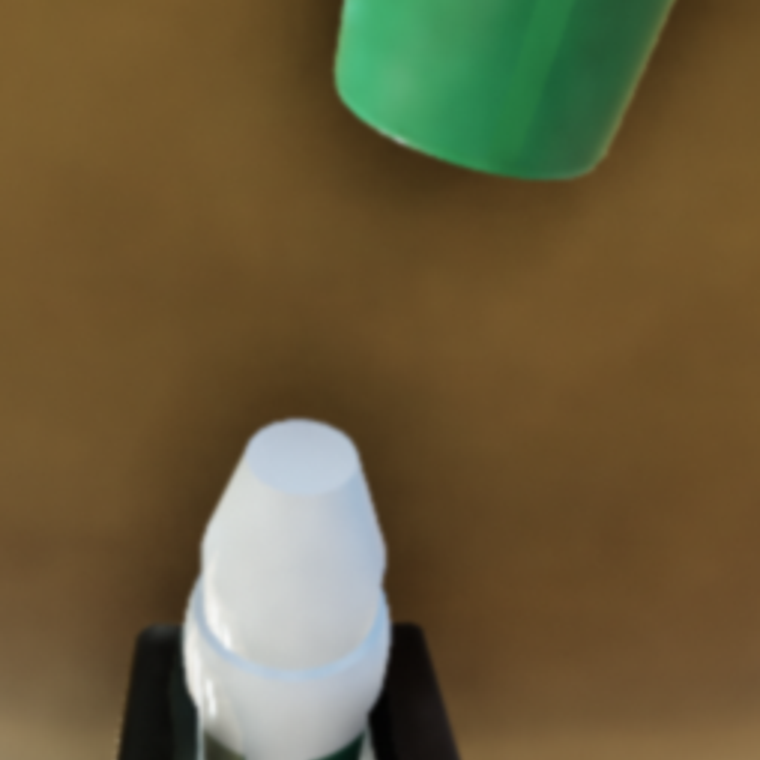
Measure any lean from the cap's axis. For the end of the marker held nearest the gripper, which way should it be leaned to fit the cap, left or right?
left
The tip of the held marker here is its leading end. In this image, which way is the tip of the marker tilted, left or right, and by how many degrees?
Left, 8 degrees
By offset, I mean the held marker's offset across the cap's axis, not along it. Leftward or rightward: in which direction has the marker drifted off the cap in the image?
Leftward
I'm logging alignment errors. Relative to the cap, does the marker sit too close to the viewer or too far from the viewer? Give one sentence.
It sits too close to the viewer.
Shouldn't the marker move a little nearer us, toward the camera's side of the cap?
No
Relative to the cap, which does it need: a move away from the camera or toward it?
away
